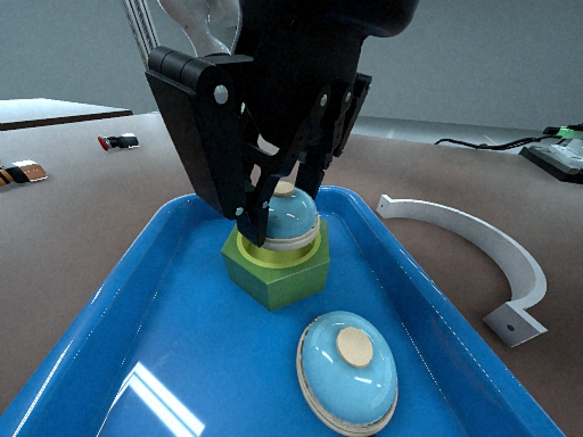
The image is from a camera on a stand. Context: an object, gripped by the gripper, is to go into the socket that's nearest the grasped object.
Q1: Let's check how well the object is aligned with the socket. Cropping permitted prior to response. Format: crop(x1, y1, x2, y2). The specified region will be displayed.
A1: crop(210, 150, 370, 310)
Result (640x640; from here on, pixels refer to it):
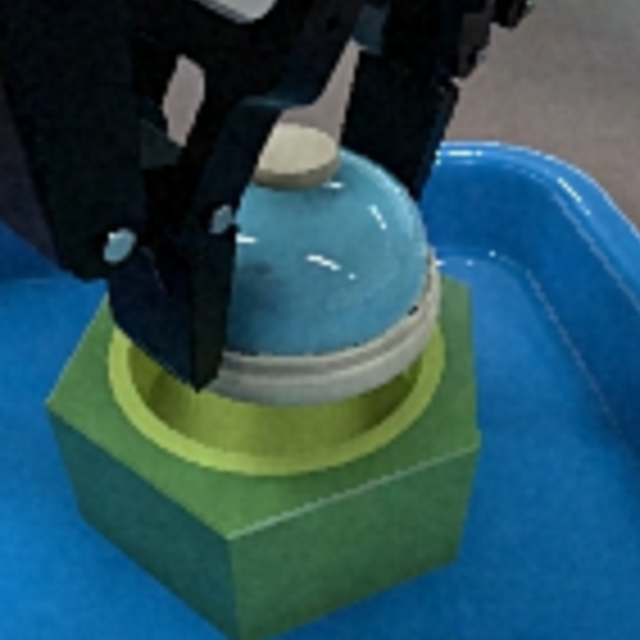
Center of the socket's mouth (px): (277,337)
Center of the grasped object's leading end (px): (290,300)
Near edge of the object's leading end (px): (295,410)
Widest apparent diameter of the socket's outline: 297 px
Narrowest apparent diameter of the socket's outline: 203 px
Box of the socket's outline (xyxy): [128, 252, 424, 455]
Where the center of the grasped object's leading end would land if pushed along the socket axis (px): (291,345)
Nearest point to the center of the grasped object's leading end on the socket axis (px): (276,292)
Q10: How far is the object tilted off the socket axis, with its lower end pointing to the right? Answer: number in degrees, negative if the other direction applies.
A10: -0.3
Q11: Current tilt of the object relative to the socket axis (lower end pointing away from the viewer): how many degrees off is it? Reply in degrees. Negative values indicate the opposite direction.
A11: 0.1
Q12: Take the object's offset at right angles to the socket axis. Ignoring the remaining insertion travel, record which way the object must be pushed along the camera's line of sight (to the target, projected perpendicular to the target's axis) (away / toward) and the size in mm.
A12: Away, 3.1 mm
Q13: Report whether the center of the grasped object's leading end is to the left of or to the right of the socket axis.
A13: Right
